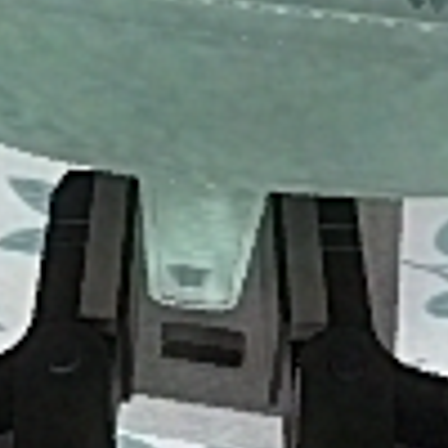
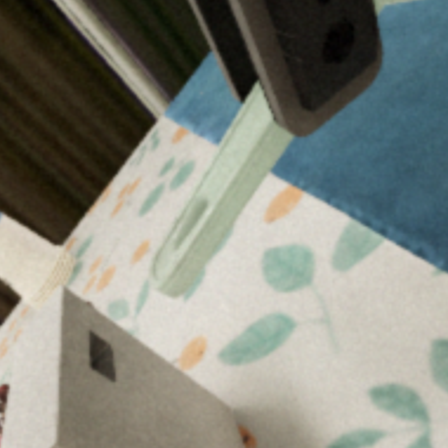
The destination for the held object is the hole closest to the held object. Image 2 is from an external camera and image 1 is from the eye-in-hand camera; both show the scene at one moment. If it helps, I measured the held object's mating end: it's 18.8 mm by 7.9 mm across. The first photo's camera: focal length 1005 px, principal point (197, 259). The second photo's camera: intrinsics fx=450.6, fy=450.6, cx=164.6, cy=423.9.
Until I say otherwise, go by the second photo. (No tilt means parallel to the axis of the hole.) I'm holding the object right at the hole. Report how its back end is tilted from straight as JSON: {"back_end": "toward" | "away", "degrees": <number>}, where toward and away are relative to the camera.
{"back_end": "toward", "degrees": 5}
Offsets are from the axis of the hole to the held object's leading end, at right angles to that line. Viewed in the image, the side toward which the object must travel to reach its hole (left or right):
Right
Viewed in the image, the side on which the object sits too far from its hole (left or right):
Left
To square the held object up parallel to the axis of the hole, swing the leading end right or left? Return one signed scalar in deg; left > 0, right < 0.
10
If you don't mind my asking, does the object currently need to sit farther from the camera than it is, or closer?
closer
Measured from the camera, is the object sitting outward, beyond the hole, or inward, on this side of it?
Outward
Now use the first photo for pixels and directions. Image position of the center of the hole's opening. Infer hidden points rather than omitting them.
(202, 344)
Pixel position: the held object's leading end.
(194, 291)
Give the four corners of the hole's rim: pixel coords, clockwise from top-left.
(163, 319), (247, 332), (242, 369), (157, 356)
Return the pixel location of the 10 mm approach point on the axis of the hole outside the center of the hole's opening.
(206, 327)
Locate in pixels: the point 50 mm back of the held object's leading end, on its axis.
(207, 215)
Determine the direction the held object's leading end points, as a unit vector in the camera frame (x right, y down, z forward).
[-0.05, 0.29, 0.95]
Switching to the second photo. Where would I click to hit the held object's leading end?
(160, 287)
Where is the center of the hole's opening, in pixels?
(102, 355)
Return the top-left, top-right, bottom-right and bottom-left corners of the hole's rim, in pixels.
(88, 329), (112, 345), (116, 384), (90, 367)
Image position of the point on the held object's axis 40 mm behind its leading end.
(245, 157)
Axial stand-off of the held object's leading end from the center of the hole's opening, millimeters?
28 mm
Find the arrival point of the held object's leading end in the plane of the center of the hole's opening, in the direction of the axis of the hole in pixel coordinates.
(101, 348)
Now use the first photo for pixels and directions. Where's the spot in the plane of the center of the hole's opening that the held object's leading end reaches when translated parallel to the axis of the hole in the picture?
(186, 341)
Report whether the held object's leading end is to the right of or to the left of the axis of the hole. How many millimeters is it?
Left, 4 mm
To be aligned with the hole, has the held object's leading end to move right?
Yes
